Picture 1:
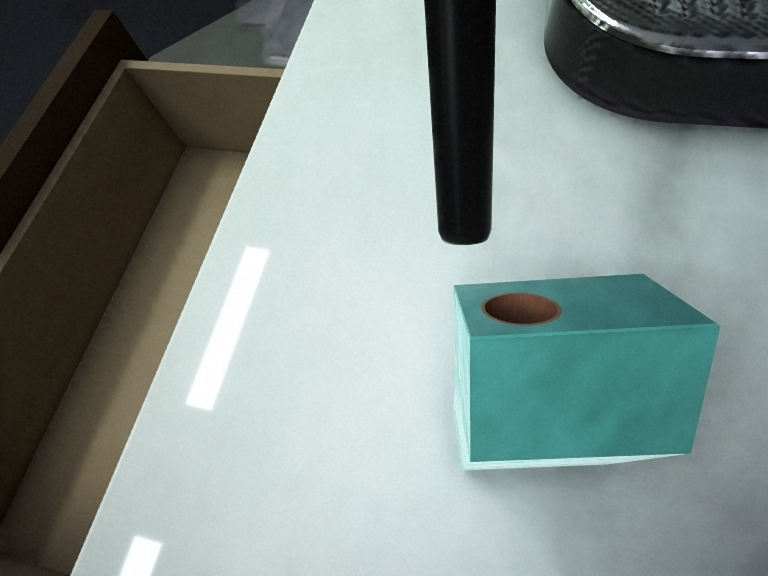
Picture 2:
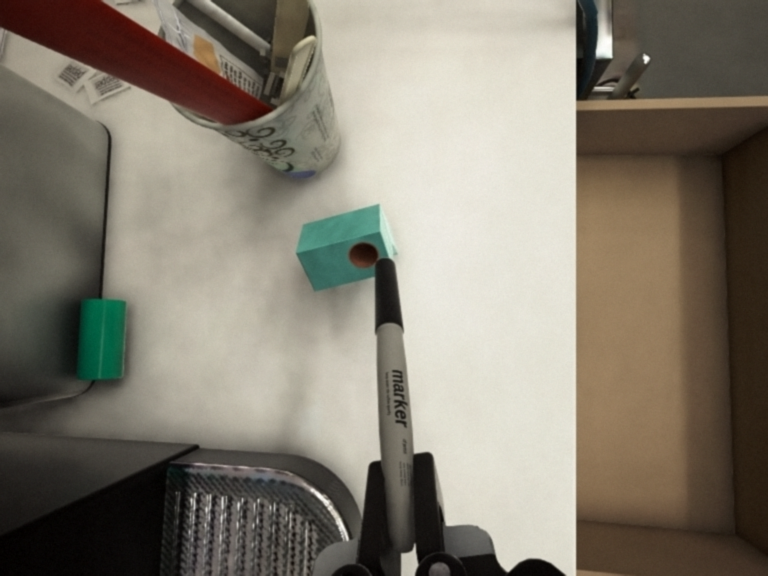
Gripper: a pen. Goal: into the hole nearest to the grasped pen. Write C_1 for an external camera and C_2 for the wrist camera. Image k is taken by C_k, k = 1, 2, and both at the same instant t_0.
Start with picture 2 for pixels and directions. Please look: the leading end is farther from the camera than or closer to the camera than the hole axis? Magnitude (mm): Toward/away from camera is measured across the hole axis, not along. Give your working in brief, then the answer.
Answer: Picture 2: leading end at [385, 263], hole at [363, 255]
Picture 1: leading end at [464, 243], hole at [520, 307]
Let g be the gap along the axis, d the offset away from picture 2's camera, and s the offset to the right in picture 2
s ≈ 11.6 mm
In picture 2 it looks 3.9 mm out along the axis: 0.54 g + 0.84 d - 0.04 s = 3.9
In picture 1 it looks 13.0 mm out along the axis: 0.91 g + 0.42 d + 0.01 s = 13.0
Solving: g = 16.7 mm, d = -5.6 mm
So: 5.6 mm closer

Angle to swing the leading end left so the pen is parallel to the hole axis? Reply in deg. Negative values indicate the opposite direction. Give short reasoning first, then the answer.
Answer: Leading end at [385, 263]
50 mm back along its center line: [389, 329]
If it were straight, that would be at [387, 328]
The difference has a component of 1.8 px right
At about 2.31 px/mm, that's 1.8 / 2.31 = 0.8 mm
Its back end leans asin(0.8 / 50) = 1° that way, so its leading end points left
So: -1

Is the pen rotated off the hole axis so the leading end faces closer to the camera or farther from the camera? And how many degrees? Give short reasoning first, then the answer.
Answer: Leading end at [385, 263]
50 mm back along its center line: [389, 329]
If it were straight, that would be at [387, 328]
The difference has a component of 1.3 px farther from the camera
At about 1.7 px/mm, that's 1.3 / 1.7 = 0.8 mm
Its back end leans asin(0.8 / 50) = 1° that way, so its leading end points closer to the camera
So: 1 deg closer

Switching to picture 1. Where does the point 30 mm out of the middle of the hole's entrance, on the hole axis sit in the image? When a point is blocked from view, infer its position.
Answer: [525, 173]

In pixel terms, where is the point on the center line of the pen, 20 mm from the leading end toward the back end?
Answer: [462, 144]

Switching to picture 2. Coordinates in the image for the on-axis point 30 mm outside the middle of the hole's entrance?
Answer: [362, 287]

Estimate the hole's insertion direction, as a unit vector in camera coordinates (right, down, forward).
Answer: [-0.02, -0.61, 0.80]

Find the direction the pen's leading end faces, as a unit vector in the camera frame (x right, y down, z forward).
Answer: [-0.04, -0.62, 0.79]

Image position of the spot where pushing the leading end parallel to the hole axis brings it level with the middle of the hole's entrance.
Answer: [384, 246]

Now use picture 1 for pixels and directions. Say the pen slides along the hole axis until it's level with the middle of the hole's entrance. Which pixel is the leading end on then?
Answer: [465, 315]

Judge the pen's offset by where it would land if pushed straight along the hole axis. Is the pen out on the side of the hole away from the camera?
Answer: No

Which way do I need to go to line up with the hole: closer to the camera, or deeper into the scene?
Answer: Deeper into the scene.
